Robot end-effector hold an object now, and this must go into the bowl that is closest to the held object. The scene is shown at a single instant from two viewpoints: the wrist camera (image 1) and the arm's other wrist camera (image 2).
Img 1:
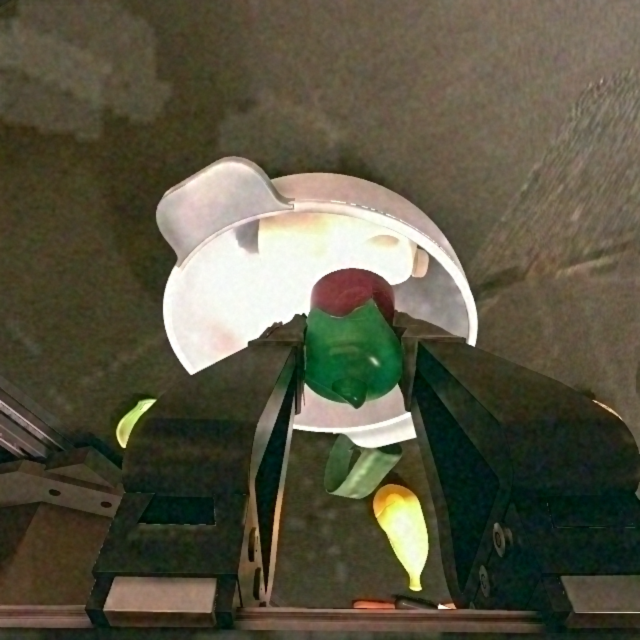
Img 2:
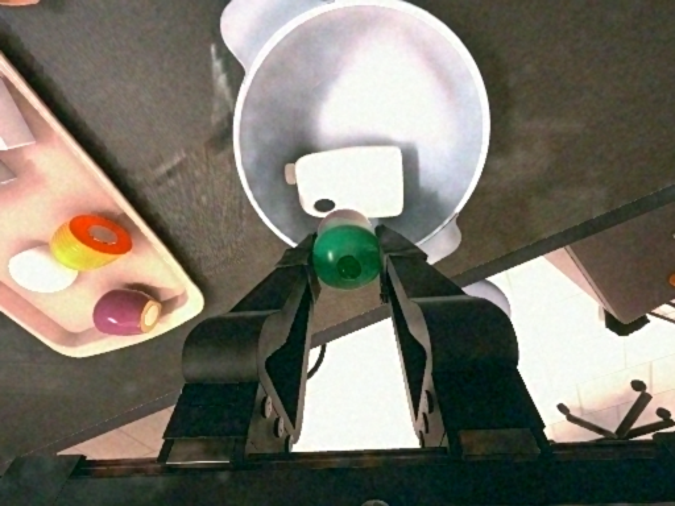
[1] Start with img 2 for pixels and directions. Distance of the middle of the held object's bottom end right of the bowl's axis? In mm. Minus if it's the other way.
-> -16.4
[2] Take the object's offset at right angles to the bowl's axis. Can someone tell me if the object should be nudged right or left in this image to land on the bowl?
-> It should be nudged right.
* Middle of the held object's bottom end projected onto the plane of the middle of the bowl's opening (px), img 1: (352, 274)
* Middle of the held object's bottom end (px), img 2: (345, 234)
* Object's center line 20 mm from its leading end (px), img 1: (351, 345)
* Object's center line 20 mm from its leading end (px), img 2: (346, 251)
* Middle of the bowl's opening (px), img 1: (317, 342)
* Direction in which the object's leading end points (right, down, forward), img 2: [-0.01, -0.43, 0.90]
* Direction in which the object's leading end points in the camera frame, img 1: [0.06, -0.74, 0.67]
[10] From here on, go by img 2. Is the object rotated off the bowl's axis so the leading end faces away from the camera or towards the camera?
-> Away
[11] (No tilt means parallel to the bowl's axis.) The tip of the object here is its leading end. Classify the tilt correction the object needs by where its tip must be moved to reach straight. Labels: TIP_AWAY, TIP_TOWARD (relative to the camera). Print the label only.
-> TIP_TOWARD
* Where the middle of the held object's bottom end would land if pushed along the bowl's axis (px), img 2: (343, 223)
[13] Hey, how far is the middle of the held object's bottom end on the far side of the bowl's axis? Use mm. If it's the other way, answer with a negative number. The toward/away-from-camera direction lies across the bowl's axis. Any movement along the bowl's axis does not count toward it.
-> 32.0
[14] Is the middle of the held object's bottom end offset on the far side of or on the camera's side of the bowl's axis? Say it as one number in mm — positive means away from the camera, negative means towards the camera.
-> 32.0
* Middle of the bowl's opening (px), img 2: (362, 157)
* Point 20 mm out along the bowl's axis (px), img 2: (367, 168)
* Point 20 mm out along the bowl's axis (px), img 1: (313, 381)
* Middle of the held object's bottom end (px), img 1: (352, 297)
